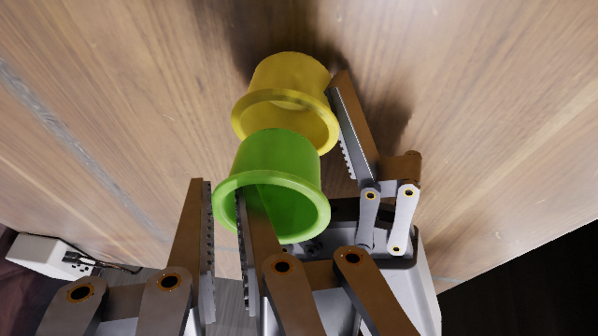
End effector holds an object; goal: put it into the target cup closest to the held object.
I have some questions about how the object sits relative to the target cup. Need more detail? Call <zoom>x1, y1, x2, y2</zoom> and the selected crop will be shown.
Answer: <zoom>190, 40, 370, 220</zoom>
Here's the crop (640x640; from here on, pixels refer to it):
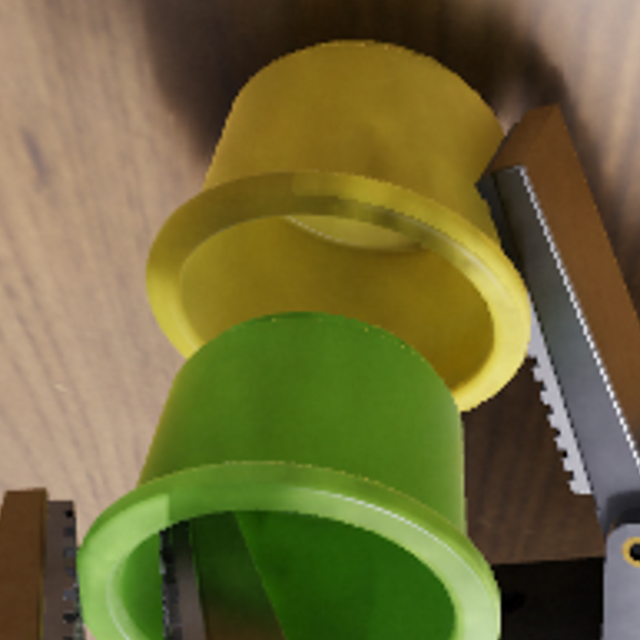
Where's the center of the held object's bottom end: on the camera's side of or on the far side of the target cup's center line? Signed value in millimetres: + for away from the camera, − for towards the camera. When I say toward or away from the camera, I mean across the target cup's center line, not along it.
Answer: 0.4
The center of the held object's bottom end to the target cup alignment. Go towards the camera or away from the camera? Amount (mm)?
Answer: 0.4 mm towards
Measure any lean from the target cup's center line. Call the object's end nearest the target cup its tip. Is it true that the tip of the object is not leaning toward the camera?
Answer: Yes
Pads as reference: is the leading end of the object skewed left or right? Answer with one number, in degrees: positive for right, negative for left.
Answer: 15
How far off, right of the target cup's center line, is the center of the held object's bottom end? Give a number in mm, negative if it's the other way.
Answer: -0.3
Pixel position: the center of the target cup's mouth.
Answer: (334, 325)
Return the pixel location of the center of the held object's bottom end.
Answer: (317, 409)
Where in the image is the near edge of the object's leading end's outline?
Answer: (334, 312)
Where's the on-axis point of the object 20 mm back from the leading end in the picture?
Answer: (300, 525)
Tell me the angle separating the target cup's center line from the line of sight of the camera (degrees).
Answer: 54
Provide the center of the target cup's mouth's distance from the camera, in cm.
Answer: 17.6 cm
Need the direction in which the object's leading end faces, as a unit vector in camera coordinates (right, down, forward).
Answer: [0.07, -0.75, 0.66]
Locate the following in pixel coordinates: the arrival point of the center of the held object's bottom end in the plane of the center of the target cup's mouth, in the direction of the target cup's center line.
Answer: (332, 326)
